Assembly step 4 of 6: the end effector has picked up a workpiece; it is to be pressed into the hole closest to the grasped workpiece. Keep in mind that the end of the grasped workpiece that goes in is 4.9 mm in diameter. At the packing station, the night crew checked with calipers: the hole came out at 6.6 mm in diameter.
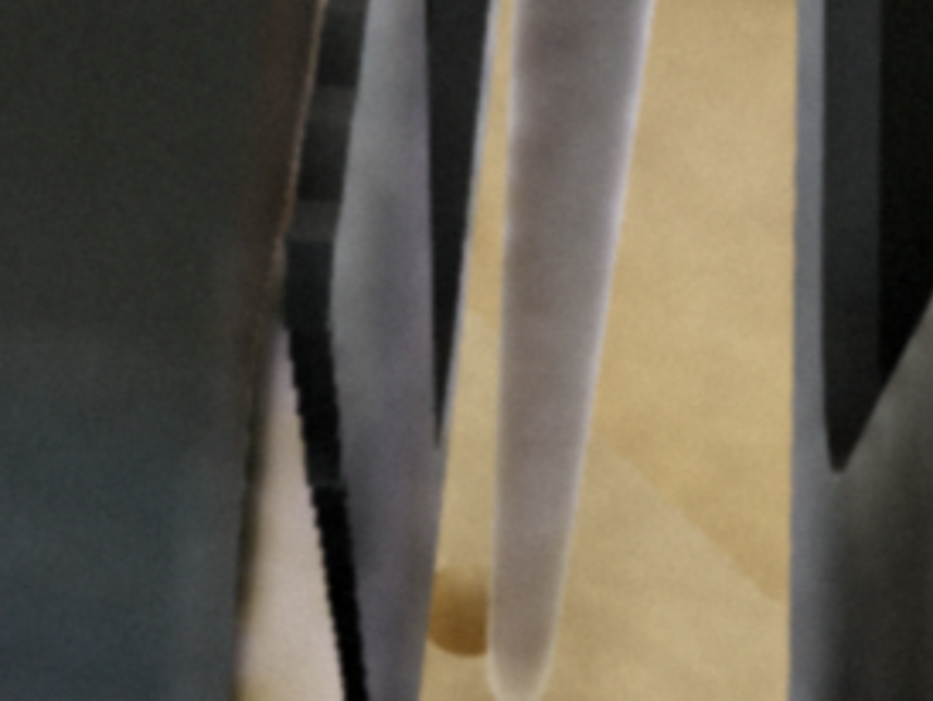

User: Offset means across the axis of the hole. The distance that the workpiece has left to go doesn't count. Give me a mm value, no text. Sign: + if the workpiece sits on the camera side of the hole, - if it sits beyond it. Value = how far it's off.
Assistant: 9.0
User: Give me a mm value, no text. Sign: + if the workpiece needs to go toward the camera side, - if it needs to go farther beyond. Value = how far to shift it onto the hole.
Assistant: -9.0
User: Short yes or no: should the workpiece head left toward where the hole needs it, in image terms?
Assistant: Yes
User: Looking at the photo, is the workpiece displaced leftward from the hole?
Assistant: No
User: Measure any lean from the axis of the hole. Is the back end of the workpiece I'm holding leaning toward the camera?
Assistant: Yes.
